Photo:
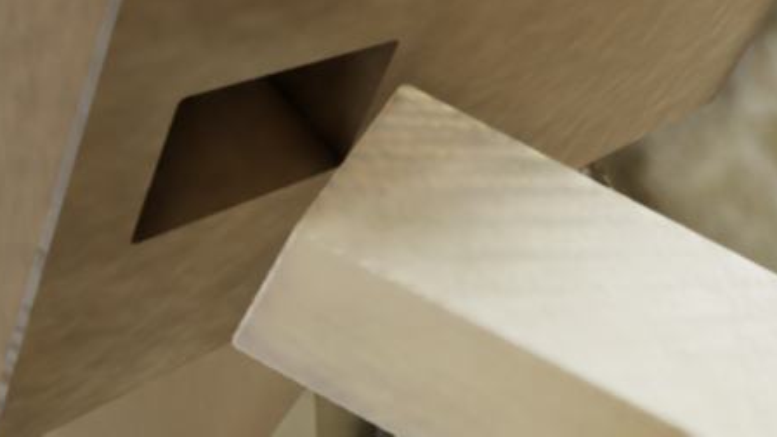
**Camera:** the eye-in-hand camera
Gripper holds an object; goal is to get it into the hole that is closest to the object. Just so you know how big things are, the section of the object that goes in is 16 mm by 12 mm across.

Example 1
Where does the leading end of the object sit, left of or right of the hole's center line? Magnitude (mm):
0 mm
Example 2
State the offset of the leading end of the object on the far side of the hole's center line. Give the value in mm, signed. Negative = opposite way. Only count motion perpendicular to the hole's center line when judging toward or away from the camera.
0
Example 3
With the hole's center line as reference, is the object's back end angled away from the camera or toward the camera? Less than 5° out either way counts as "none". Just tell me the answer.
Away
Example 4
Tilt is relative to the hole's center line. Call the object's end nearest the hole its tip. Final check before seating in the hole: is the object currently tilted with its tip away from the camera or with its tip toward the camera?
It is tilted with its tip 18.3° toward the camera.
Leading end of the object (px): [317, 200]
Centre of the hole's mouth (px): [272, 136]
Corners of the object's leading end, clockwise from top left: [396, 74], [342, 186], [225, 346], [283, 219]
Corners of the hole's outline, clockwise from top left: [179, 98], [400, 38], [342, 165], [128, 246]
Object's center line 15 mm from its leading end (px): [523, 313]
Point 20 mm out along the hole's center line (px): [462, 370]
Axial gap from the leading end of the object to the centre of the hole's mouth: 6 mm
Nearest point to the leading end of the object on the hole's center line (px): [320, 195]
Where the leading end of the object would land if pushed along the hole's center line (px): [269, 141]
